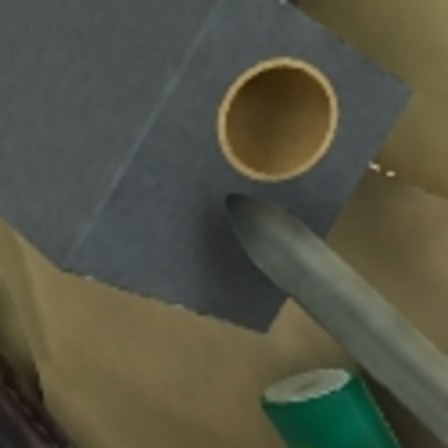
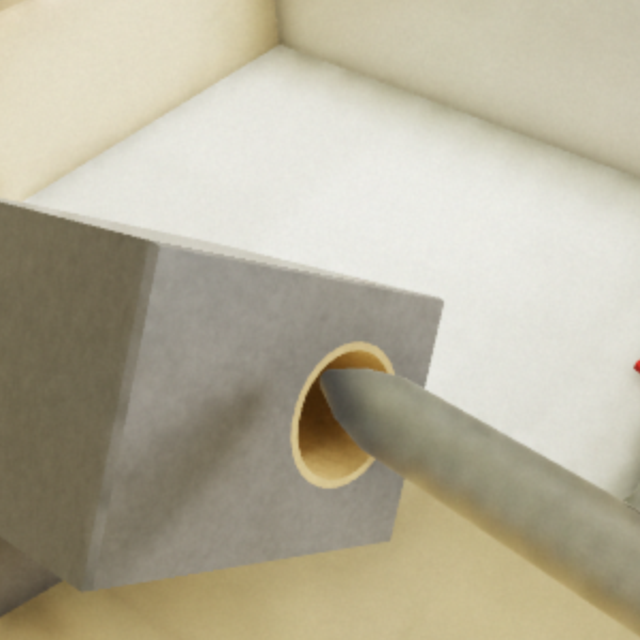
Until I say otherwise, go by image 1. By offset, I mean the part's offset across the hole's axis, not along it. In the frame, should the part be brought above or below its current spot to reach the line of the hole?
Above

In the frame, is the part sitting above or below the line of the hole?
Below

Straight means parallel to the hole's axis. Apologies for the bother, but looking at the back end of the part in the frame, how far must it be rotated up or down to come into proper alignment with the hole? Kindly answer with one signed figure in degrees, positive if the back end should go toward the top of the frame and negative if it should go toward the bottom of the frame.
+5°

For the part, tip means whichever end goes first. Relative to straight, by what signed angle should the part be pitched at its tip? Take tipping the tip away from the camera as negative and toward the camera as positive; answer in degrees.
-8°

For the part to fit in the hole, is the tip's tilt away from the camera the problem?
No

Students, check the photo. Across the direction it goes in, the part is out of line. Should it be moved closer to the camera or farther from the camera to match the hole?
Farther

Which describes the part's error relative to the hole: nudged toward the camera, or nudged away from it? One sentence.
It's nudged toward the camera.

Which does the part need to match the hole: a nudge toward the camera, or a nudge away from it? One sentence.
It needs a nudge away from the camera.
